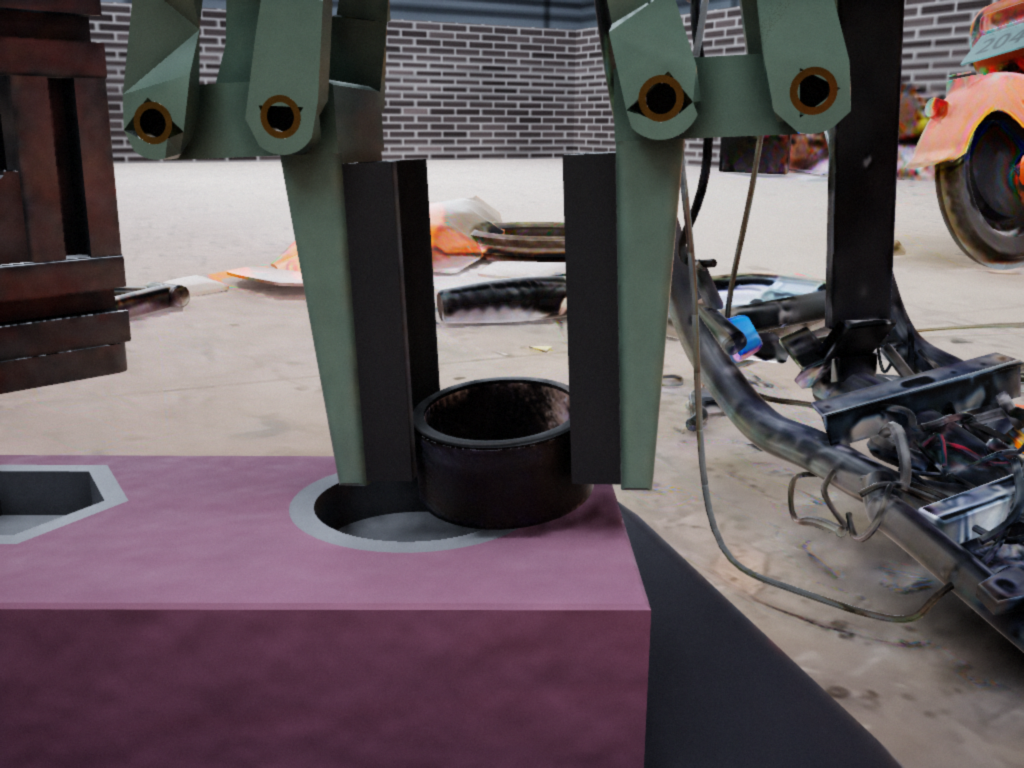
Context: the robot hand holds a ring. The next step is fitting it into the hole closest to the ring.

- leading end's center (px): [506, 486]
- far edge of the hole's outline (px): [418, 468]

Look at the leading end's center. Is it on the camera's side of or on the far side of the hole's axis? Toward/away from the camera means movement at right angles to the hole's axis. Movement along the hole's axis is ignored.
camera's side

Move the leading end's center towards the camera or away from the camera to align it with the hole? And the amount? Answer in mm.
1.3 mm away
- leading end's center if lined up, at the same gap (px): [414, 484]
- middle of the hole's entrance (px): [414, 501]

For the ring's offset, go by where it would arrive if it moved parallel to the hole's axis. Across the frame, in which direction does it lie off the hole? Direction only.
right

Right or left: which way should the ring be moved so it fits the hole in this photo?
left
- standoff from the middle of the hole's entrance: 3.1 mm
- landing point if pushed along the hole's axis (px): [506, 503]

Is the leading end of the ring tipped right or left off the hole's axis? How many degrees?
5° right
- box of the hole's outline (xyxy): [314, 468, 513, 541]

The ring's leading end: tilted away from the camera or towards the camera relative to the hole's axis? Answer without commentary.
away

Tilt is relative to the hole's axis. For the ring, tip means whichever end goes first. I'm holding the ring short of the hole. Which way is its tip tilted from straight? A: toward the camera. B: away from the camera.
B
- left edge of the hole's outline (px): [314, 502]
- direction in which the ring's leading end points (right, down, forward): [0.07, 0.93, 0.37]
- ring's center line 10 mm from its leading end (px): [502, 432]
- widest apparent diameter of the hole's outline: 199 px
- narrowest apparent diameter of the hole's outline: 73 px
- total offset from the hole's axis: 15.6 mm
